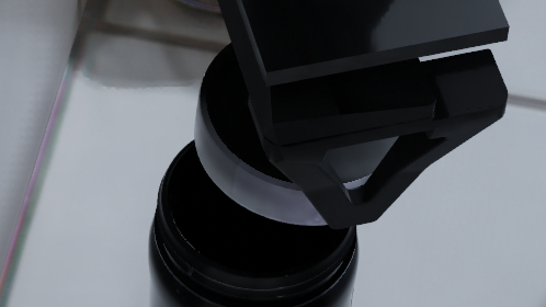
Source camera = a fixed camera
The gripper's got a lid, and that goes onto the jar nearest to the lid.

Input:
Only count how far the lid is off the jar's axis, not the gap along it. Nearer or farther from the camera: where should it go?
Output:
nearer

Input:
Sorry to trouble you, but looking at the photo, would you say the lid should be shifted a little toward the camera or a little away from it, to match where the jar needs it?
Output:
toward
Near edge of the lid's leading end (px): (294, 226)
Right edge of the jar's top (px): (355, 207)
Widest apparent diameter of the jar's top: 195 px
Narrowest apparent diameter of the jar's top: 157 px
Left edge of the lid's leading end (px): (193, 125)

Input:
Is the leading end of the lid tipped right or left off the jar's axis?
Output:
Left

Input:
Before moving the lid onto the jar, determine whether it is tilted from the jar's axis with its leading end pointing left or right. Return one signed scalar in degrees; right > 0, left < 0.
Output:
-3
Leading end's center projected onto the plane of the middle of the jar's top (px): (301, 148)
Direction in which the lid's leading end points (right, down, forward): [-0.12, 0.60, 0.79]

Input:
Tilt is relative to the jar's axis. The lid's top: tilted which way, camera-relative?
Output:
Away from the camera.

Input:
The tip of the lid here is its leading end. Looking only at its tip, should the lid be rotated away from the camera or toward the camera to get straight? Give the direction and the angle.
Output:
Away from the camera, 2°
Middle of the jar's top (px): (257, 197)
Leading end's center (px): (302, 139)
